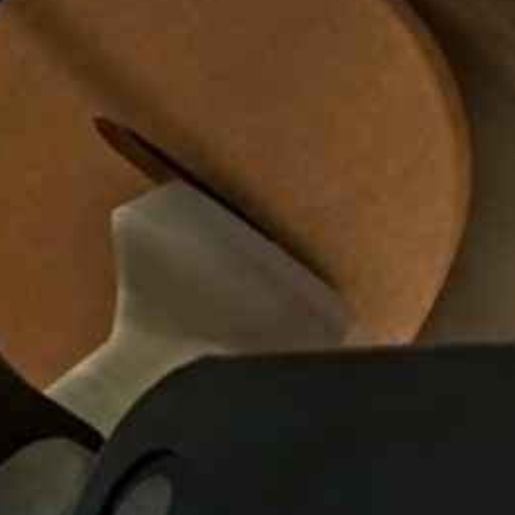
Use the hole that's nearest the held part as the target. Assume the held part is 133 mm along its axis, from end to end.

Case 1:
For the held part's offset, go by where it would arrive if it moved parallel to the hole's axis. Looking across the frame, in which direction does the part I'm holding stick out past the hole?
To the right.
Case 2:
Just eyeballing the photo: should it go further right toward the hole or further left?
It should go further left.
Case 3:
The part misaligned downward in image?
Yes
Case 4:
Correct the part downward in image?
No
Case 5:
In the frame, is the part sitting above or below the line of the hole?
Below
